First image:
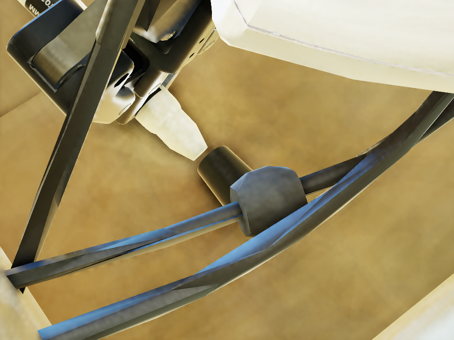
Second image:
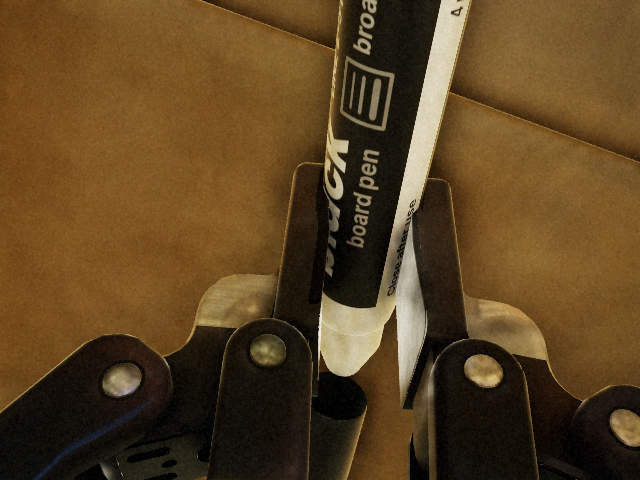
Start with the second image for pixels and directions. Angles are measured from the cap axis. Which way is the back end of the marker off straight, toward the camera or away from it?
Toward the camera, by 13.6°.

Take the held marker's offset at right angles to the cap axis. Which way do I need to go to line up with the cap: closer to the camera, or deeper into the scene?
Closer to the camera.

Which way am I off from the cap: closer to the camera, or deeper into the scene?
Deeper into the scene.

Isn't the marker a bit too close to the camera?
No

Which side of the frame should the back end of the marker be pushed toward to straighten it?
Right

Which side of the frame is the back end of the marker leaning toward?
Left
